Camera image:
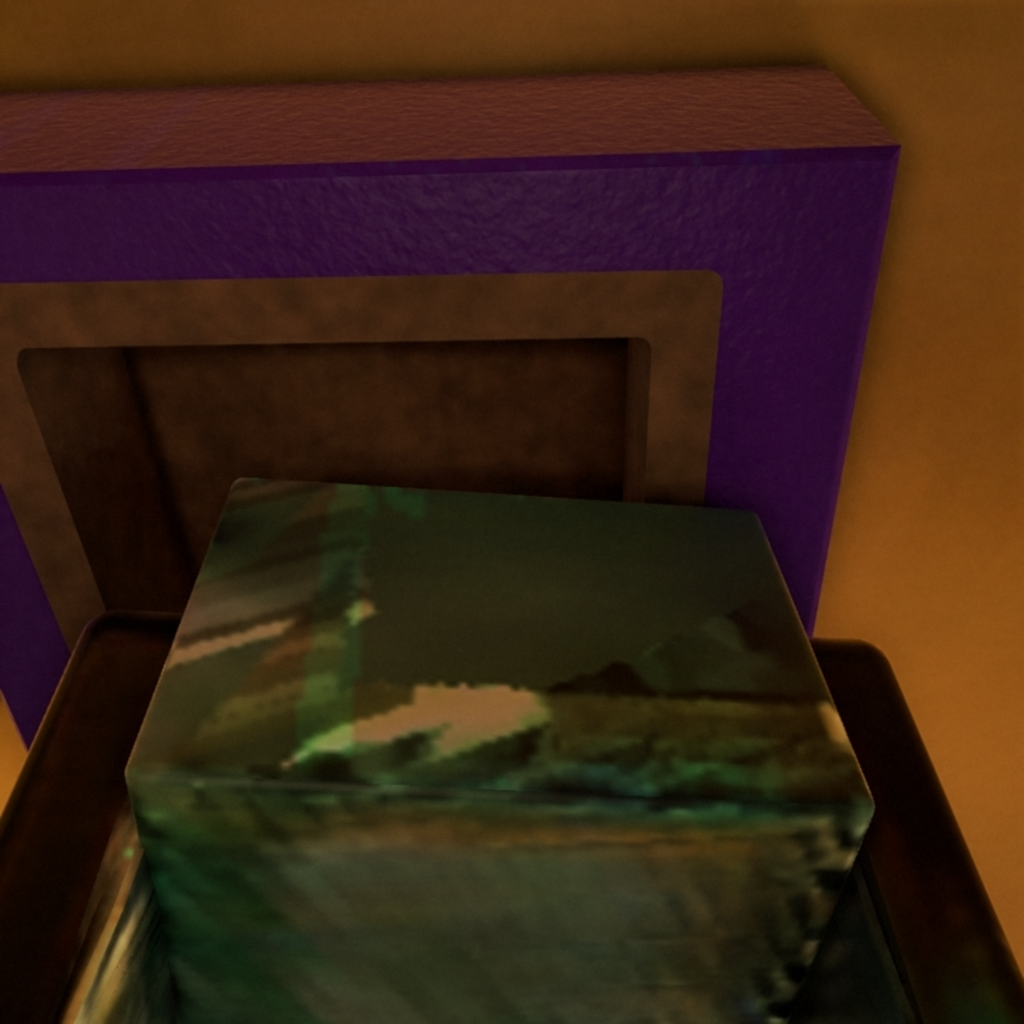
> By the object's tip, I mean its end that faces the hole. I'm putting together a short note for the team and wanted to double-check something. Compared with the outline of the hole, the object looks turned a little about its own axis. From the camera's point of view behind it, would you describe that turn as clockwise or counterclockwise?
Clockwise
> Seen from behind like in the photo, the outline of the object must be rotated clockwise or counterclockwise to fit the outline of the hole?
counterclockwise
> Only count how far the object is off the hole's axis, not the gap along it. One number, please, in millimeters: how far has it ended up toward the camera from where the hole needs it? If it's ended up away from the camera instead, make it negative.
-6 mm
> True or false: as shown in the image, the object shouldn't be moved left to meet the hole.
False
